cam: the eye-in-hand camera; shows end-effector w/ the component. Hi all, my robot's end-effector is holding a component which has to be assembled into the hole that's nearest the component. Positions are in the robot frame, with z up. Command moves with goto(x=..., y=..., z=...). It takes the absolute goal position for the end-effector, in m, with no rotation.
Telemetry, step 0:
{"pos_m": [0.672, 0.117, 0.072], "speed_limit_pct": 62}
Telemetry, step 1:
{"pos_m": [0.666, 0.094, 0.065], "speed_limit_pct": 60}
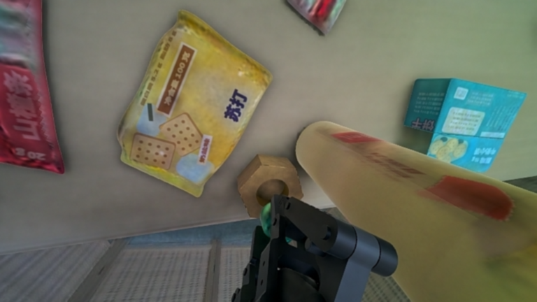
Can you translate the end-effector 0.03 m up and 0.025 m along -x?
goto(x=0.641, y=0.094, z=0.095)

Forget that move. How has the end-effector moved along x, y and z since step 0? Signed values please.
[-0.006, -0.023, -0.007]
